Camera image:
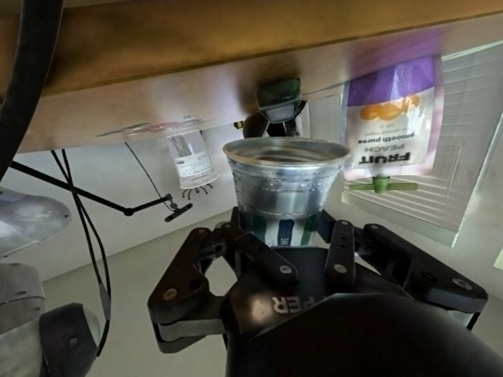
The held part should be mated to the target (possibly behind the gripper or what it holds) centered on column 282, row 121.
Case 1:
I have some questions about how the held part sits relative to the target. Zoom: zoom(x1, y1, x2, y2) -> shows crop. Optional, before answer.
zoom(210, 40, 410, 240)
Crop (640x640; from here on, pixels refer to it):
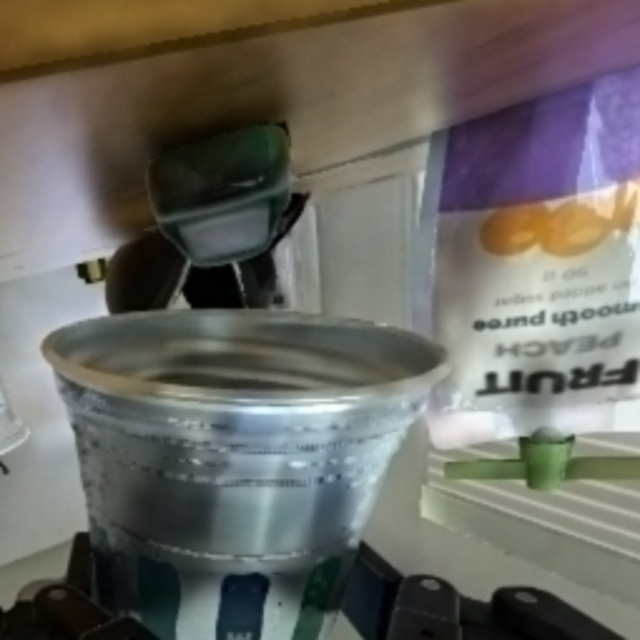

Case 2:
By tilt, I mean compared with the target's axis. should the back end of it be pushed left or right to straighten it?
right

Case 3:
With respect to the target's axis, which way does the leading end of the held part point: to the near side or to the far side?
near side

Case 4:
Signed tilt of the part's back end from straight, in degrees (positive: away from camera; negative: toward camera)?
+1.7°
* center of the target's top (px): (231, 260)
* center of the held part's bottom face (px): (233, 335)
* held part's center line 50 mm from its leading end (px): (218, 506)
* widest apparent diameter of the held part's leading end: 413 px
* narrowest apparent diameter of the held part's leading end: 84 px
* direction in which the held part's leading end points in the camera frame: [0.00, -0.89, -0.45]
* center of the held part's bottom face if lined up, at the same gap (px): (241, 335)
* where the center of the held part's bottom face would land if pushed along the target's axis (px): (223, 261)
